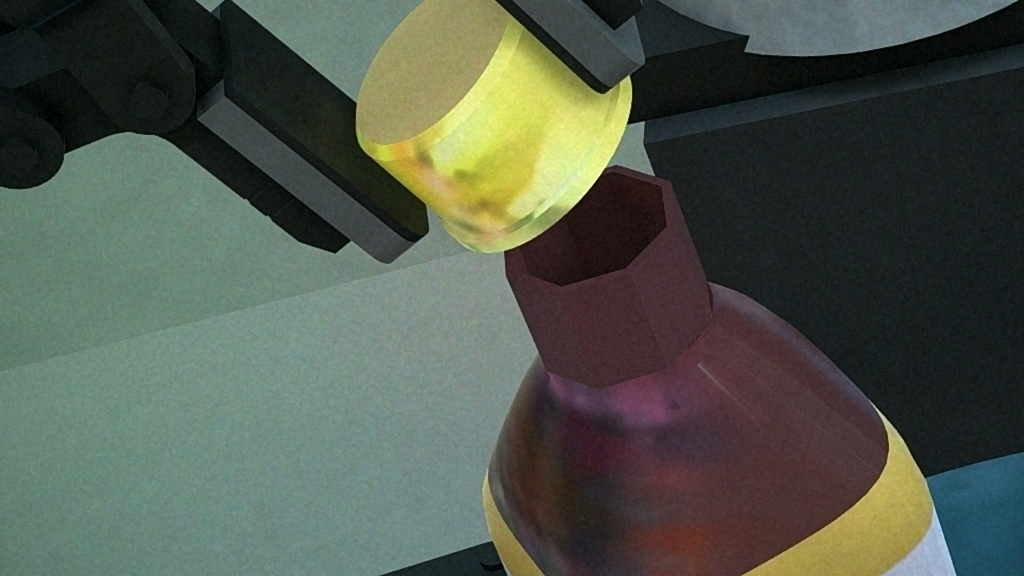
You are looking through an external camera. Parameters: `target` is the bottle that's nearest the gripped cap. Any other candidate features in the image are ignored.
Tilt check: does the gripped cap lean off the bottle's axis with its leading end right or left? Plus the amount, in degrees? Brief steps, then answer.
Leading end at (541,153)
20 mm back along its center line: (444,70)
If it were straight, that would be at (496,39)
The difference has a component of 59.7 px left
At about 7.51 px/mm, that's 59.7 / 7.51 = 7.9 mm
Its top leans asin(7.9 / 20) = 23° that way, so its leading end points right
Final answer: Right, 23°
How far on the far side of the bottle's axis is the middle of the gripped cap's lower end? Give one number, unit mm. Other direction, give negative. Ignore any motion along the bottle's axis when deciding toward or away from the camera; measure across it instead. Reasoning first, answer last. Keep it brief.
Leading end at (541,153), bottle at (587,227)
Gap along the axis ≈ 24.5 mm
Pushed straight on, it lands at (593,283)
Its miss has a component of 54.4 px to the near side
Scale that way ≈ 4.27 px/mm
Offset = 54.4 / 4.27 = 12.7 mm
Final answer: -12.7
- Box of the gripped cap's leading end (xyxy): [451, 54, 635, 254]
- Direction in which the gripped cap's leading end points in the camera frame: [0.65, 0.53, 0.54]
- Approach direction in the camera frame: [0.31, 0.73, 0.61]
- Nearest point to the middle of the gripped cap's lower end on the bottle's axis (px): (536,98)
